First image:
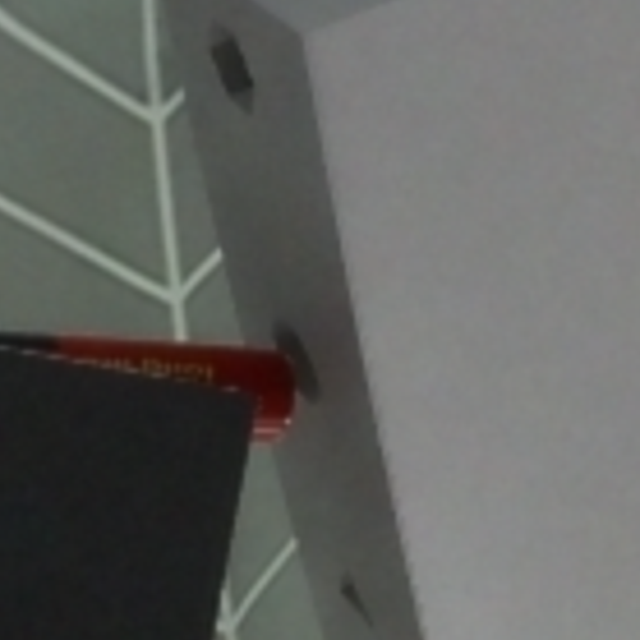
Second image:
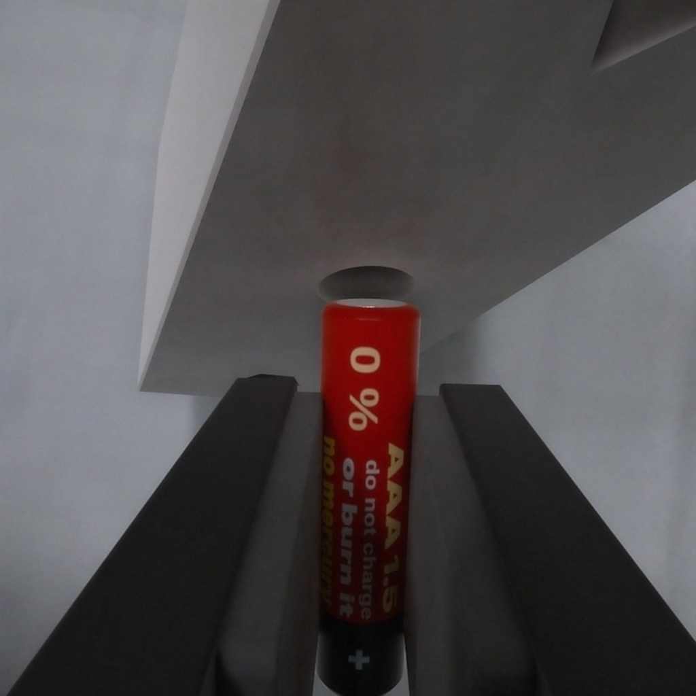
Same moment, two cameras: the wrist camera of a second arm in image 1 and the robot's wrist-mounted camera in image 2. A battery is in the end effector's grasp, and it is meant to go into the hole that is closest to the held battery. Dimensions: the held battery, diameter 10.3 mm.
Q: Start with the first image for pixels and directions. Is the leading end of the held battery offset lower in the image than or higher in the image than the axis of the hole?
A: Lower

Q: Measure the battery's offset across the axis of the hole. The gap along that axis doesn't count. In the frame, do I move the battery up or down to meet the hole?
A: up

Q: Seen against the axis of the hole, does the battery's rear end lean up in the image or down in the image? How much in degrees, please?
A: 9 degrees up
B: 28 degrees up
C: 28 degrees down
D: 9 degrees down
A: B

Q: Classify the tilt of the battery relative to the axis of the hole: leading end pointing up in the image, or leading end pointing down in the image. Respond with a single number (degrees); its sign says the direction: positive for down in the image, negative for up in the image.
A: 28

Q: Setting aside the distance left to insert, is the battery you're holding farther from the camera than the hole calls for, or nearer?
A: Farther

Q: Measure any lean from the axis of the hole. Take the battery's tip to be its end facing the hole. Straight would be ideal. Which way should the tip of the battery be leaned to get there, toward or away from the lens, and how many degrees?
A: Toward the lens, 13°

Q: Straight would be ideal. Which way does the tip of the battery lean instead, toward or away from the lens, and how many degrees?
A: Away from the lens, 13°
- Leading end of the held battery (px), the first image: [281, 396]
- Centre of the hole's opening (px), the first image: [296, 361]
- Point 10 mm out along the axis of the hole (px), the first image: [216, 401]
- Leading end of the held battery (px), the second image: [371, 302]
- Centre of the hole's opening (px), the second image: [366, 289]
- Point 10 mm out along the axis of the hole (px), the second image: [370, 376]
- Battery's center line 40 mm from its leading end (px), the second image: [360, 645]
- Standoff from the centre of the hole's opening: 2.9 mm
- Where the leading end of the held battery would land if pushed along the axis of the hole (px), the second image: [369, 276]
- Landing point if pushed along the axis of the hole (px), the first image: [304, 385]
